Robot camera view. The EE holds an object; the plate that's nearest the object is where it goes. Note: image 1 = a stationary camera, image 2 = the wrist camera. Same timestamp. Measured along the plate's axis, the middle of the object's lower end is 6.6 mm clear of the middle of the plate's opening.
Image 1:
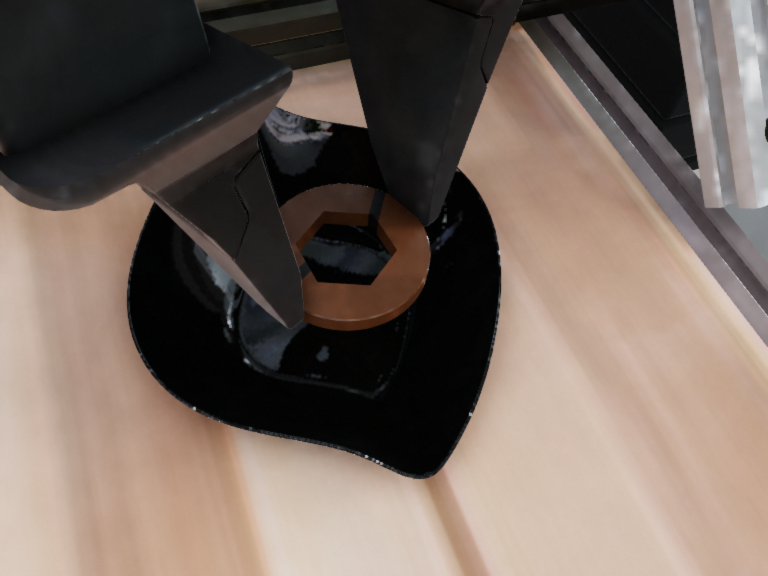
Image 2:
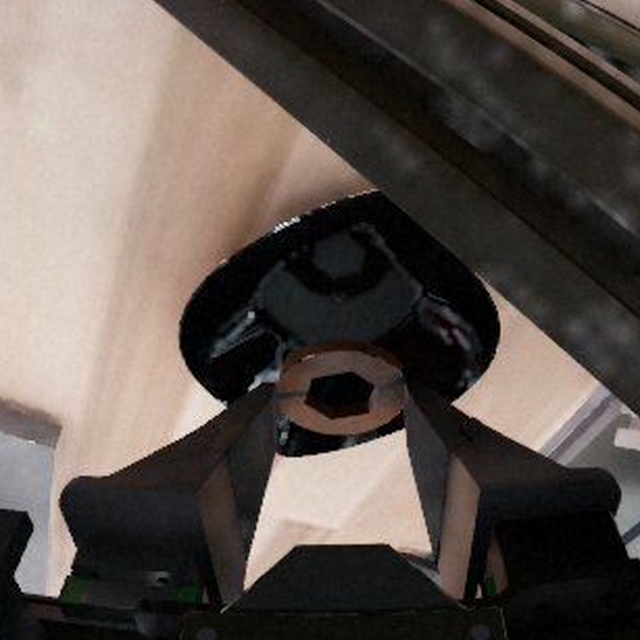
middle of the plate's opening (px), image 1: x=320, y=256
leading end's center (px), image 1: x=345, y=259
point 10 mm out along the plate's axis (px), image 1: x=320, y=230
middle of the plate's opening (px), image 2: x=338, y=348
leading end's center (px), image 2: x=341, y=383
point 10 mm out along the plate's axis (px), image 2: x=339, y=374
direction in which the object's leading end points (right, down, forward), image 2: [-0.03, -0.59, 0.81]
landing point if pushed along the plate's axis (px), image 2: x=341, y=366
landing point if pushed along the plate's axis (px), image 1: x=345, y=275
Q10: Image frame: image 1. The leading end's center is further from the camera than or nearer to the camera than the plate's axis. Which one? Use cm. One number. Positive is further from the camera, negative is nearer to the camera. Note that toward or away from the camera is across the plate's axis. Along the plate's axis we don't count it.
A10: -0.5
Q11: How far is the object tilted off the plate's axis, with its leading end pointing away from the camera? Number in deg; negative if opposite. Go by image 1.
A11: -0.1
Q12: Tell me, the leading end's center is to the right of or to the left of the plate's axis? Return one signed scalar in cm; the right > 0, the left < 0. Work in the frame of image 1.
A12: 0.6
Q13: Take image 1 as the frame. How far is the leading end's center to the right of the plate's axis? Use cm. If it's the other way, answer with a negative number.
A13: 0.6
